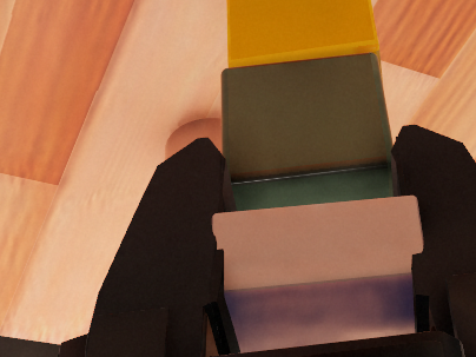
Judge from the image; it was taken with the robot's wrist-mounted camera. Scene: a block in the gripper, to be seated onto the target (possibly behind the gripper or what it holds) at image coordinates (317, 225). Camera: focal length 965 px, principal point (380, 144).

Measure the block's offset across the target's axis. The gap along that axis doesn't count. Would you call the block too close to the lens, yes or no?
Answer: Yes
